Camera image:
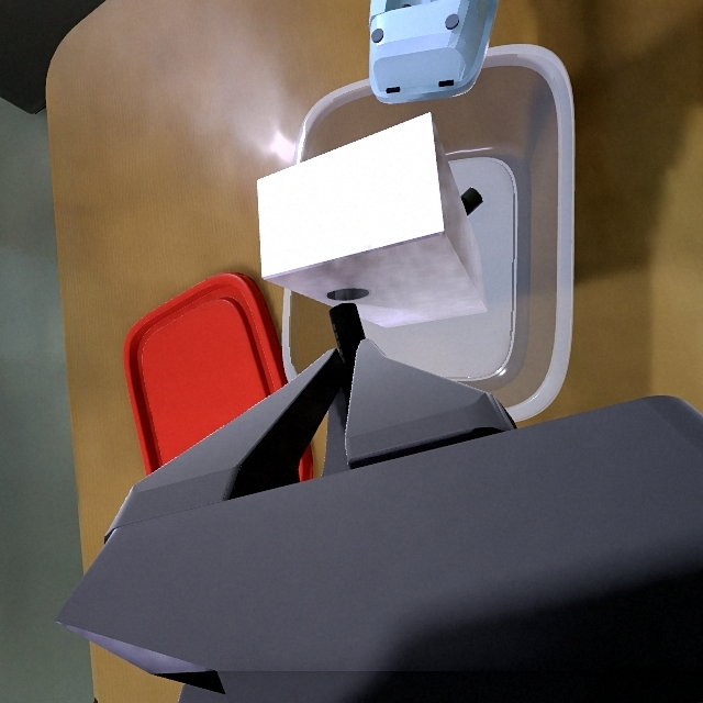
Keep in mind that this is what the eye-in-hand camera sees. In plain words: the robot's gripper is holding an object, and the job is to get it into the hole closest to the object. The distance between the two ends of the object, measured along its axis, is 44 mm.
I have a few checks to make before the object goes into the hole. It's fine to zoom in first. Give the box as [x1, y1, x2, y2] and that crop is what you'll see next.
[300, 280, 410, 390]
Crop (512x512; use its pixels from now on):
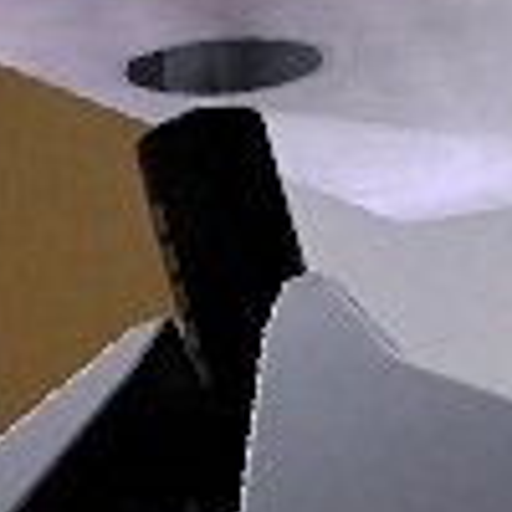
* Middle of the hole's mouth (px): (222, 68)
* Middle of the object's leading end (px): (192, 115)
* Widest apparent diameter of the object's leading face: 130 px
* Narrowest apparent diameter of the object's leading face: 43 px
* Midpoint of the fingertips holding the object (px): (259, 373)
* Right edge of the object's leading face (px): (255, 98)
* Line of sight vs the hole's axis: 74.3°
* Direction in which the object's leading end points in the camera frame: [-0.26, -0.94, 0.21]
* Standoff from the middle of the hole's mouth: 3.3 mm
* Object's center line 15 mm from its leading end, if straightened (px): (207, 310)
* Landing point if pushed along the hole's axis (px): (189, 73)
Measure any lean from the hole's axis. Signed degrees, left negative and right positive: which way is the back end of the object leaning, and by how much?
+10.9°
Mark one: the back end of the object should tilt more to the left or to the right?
left
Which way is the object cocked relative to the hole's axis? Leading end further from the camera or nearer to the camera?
Further
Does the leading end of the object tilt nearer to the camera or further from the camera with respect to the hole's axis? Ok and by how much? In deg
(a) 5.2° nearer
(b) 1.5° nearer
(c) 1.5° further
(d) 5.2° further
d
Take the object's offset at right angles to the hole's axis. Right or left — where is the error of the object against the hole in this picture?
Left
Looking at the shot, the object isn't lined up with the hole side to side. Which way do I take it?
Right
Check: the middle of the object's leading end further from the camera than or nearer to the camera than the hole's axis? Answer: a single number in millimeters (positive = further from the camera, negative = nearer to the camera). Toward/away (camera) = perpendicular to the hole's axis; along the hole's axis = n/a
+0.7
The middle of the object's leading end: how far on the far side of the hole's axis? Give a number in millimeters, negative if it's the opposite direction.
+0.7
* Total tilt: 12.1°
